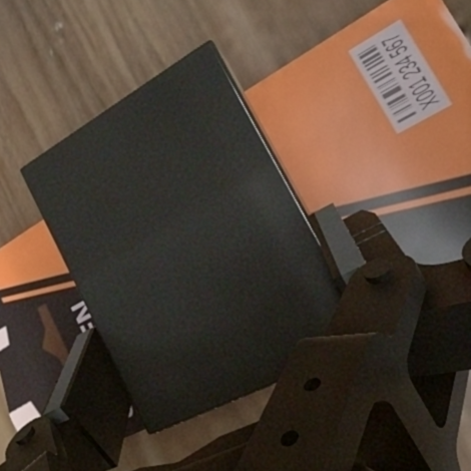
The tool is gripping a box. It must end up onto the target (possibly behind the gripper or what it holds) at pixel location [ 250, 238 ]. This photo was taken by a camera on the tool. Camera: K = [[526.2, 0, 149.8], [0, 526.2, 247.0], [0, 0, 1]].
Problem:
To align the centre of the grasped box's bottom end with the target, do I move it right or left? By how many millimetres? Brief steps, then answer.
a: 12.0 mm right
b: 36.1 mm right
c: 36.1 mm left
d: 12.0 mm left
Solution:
Leading end at (195, 242), target at (250, 238)
Gap along the axis ≈ 27.3 mm
Pushed straight on, it lands at (216, 239)
Its miss has a component of 34.0 px left
Scale that way ≈ 2.83 px/mm
Offset = 34.0 / 2.83 = 12.0 mm
So: a
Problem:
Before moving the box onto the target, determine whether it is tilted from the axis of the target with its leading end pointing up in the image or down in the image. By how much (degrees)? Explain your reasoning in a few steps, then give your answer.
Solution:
Leading end at (195, 242)
10 mm back along its center line: (186, 244)
If it were straight, that would be at (186, 243)
The difference has a component of 0.4 px down in the image
At about 3.46 px/mm, that's 0.4 / 3.46 = 0.1 mm
Its tail end leans asin(0.1 / 10) = 1° that way, so its leading end points up in the image
So: up, 1°
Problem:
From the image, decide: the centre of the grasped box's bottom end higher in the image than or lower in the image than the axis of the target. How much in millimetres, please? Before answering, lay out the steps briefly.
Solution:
Leading end at (195, 242), target at (250, 238)
Gap along the axis ≈ 27.3 mm
Pushed straight on, it lands at (216, 239)
Its miss has a component of 1.9 px down in the image
Scale that way ≈ 2.85 px/mm
Offset = 1.9 / 2.85 = 0.7 mm
So: lower, 0.7 mm
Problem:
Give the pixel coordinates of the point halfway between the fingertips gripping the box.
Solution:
(214, 299)
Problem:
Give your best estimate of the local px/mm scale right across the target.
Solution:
2.9
